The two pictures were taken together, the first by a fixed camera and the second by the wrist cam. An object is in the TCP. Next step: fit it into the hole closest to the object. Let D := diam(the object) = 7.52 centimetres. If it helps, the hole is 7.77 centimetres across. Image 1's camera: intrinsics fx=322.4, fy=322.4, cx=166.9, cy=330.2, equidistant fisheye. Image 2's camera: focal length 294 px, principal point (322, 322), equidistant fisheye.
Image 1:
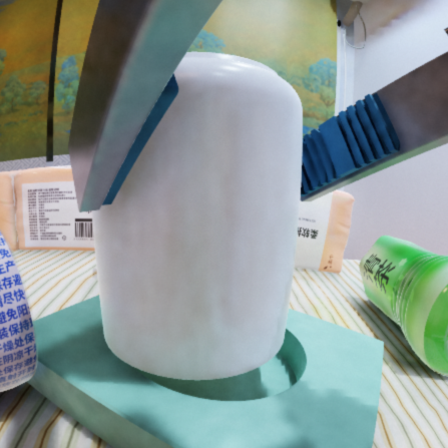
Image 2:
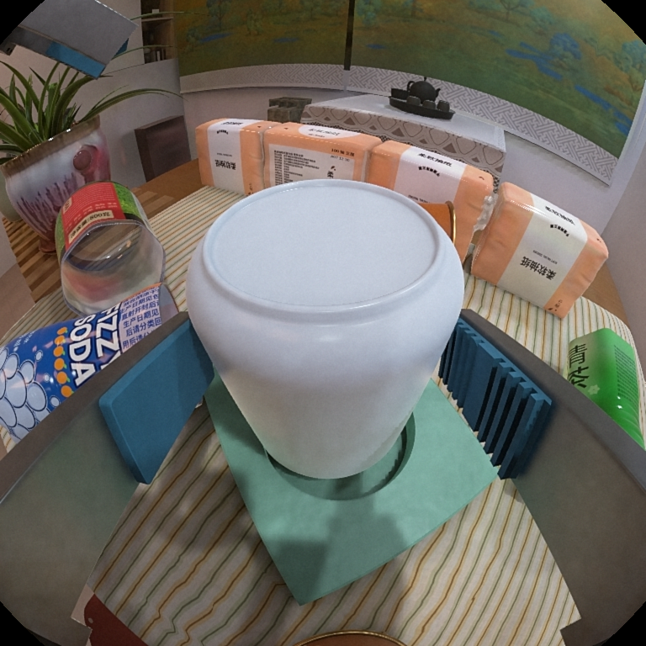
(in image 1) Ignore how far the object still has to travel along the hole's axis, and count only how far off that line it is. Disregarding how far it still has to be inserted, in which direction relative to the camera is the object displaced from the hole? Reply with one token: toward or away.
away
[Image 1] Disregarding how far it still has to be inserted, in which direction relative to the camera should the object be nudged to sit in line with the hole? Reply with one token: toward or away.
toward
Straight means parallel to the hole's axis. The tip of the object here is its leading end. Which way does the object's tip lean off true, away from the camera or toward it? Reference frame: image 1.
Away
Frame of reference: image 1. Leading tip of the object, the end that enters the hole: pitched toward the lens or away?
Away
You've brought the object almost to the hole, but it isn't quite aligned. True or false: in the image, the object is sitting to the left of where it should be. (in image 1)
True
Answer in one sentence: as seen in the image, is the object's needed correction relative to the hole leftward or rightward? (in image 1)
Its needed correction is rightward.
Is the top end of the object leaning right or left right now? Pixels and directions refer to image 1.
Left
